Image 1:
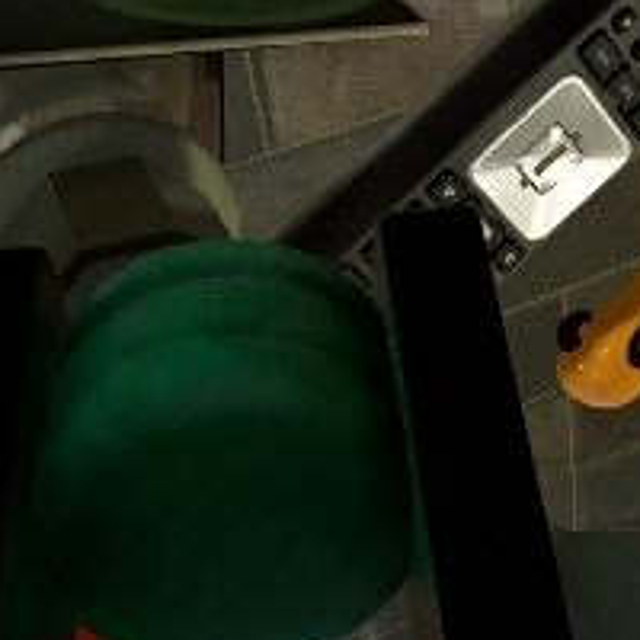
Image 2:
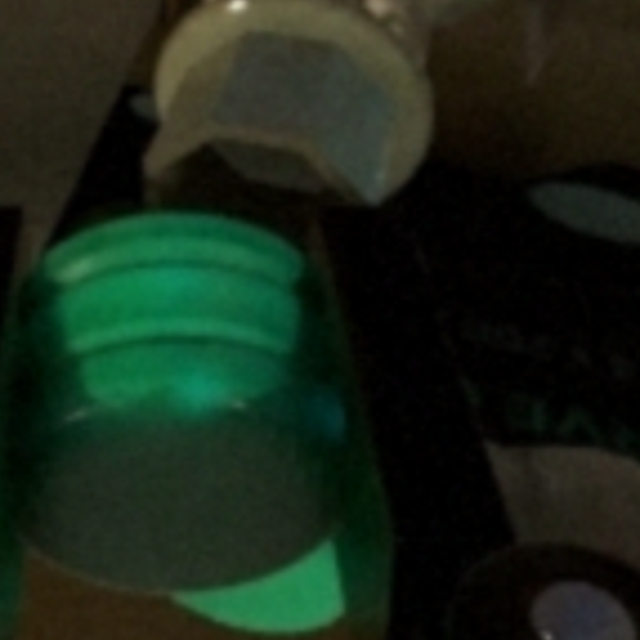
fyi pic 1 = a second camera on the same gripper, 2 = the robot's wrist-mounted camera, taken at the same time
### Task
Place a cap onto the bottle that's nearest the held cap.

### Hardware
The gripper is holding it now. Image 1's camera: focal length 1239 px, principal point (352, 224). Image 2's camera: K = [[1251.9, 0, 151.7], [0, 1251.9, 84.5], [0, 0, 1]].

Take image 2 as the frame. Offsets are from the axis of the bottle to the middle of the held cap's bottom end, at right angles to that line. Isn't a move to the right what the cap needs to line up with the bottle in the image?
Yes
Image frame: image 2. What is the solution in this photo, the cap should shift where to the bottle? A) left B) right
B
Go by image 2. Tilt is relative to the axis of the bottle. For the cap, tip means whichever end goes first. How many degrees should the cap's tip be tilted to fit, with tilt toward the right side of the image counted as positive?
16°
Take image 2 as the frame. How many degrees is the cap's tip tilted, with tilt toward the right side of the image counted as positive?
-16°
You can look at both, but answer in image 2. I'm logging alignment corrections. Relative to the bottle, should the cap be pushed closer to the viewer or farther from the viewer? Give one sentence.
It should be pushed closer to the viewer.
